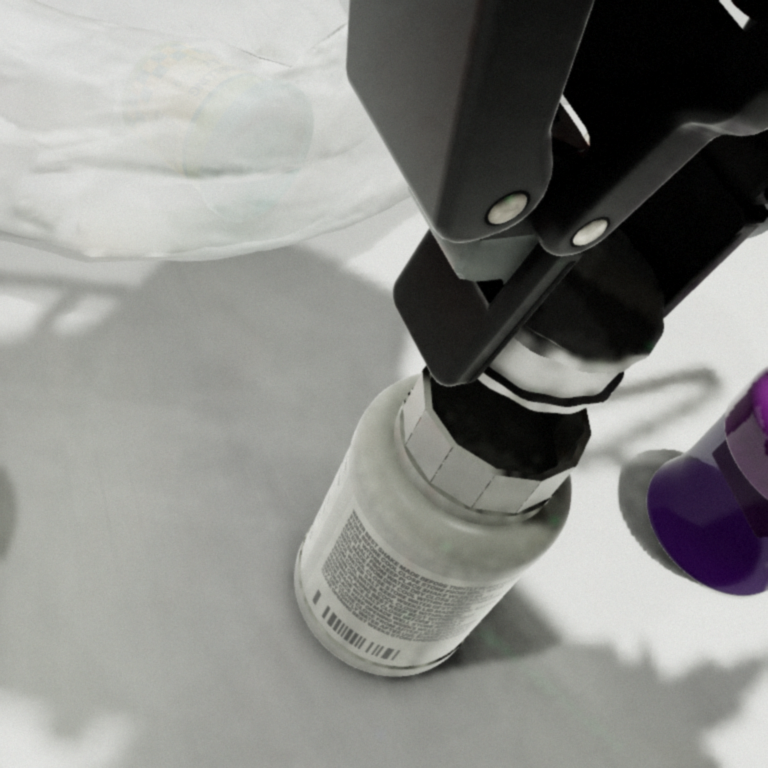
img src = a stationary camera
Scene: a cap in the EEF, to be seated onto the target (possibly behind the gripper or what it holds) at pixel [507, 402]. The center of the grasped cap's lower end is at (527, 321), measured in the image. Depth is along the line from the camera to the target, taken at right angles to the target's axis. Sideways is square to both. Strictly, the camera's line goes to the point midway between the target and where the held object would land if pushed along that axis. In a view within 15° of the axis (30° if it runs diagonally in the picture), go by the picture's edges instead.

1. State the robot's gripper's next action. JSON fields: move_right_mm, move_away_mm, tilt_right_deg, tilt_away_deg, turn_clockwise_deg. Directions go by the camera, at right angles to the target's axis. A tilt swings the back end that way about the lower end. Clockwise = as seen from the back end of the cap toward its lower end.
{"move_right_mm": 4.9, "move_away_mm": -8.5, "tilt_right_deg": -5, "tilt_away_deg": -1, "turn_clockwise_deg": 0}
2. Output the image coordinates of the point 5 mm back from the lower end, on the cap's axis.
(541, 304)
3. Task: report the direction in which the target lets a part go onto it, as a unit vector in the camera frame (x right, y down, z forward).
[-0.29, 0.59, 0.75]
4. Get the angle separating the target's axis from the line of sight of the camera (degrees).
44°
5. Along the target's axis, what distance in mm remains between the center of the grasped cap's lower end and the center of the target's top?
12 mm
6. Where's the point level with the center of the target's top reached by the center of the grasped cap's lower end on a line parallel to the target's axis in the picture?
(502, 361)
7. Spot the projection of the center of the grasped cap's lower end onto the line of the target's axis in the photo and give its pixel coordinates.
(533, 362)
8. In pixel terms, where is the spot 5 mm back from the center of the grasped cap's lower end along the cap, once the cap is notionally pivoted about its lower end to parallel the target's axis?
(539, 303)
